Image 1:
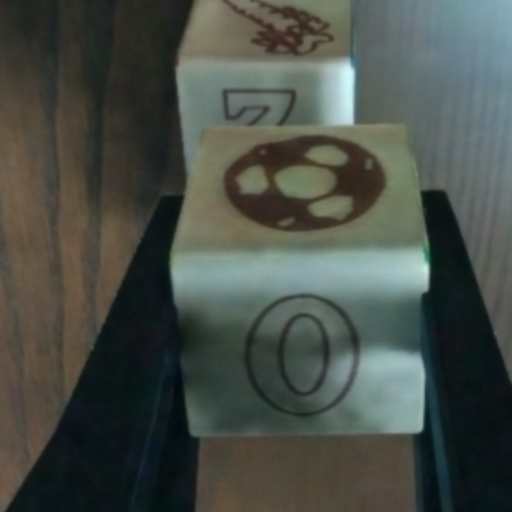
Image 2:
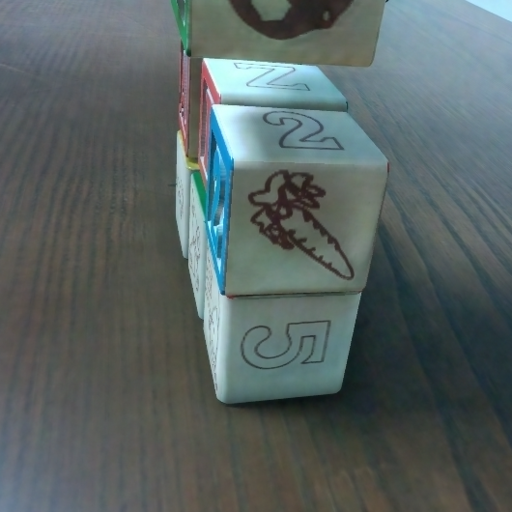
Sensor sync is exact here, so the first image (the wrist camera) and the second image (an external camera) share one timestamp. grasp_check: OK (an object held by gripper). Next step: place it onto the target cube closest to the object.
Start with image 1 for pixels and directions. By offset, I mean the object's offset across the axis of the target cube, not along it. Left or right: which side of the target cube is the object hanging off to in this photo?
right
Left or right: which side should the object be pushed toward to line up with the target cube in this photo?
left
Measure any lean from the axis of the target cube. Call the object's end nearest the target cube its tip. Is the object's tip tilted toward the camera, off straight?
No.
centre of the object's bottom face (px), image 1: (308, 203)
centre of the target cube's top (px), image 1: (267, 134)
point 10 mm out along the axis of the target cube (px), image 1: (262, 172)
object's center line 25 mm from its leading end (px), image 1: (304, 325)
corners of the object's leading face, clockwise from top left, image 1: (203, 121), (408, 118), (404, 277), (217, 280)
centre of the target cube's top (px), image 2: (296, 130)
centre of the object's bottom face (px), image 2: (265, 35)
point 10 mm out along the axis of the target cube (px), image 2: (302, 78)
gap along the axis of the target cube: 17.1 mm
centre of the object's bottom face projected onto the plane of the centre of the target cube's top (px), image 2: (257, 128)
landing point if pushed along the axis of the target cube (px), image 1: (312, 134)
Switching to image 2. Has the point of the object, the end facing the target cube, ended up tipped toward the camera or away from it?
Away from it
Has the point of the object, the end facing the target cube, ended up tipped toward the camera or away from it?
Away from it
